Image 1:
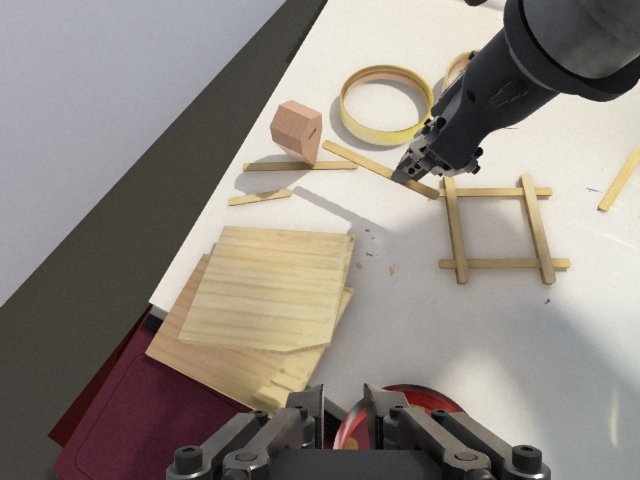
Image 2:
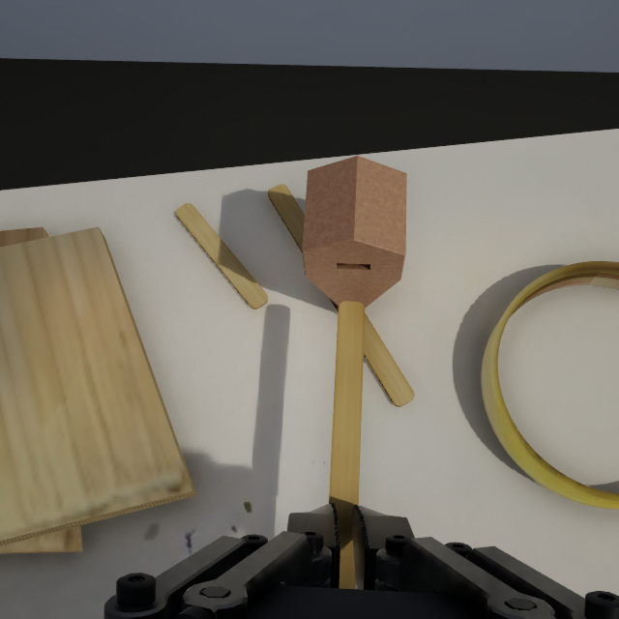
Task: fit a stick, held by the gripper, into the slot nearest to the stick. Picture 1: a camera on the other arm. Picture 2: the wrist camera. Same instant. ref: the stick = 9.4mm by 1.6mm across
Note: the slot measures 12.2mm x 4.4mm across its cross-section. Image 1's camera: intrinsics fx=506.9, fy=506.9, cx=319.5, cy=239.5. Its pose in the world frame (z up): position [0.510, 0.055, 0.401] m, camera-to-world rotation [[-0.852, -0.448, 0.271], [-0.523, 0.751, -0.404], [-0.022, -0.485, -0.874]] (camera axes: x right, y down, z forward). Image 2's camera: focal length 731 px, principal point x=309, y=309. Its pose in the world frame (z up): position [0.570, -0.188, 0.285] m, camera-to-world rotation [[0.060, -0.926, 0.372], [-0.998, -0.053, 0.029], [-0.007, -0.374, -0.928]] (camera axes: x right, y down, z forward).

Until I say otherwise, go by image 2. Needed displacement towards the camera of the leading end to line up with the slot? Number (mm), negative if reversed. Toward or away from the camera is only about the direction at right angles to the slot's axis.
5
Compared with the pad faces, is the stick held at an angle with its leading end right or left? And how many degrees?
right, 1°
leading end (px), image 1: x=323, y=143
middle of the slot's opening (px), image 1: x=312, y=134
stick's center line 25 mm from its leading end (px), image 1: x=347, y=154
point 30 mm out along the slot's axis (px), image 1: x=341, y=147
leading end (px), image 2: x=351, y=302
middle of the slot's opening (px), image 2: x=353, y=266
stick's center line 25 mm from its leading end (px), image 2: x=349, y=369
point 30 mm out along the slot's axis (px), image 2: x=350, y=346
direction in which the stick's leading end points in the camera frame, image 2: [0.06, -0.93, 0.37]
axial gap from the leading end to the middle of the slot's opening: 12 mm
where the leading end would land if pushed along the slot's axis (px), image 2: x=353, y=272
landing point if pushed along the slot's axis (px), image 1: x=312, y=138
